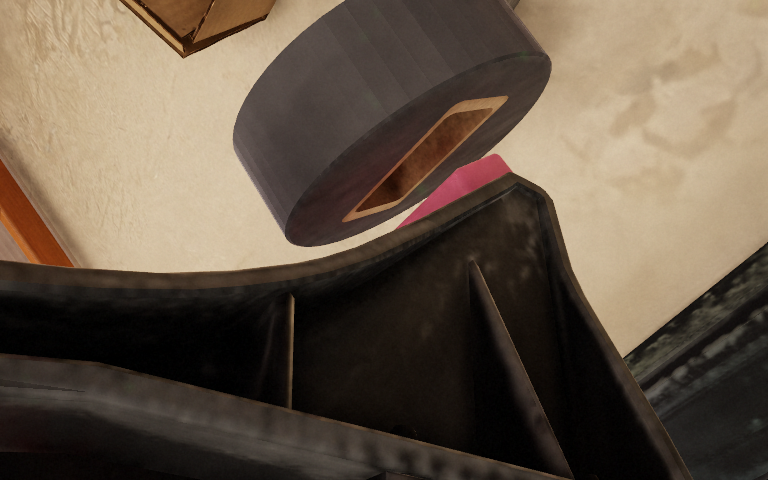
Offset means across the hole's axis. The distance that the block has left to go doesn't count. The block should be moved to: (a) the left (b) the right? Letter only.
b

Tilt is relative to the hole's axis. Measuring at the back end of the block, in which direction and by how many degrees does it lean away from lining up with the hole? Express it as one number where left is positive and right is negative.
-2°

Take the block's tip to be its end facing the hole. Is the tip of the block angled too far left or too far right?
Too far left

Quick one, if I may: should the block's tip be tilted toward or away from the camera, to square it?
Away
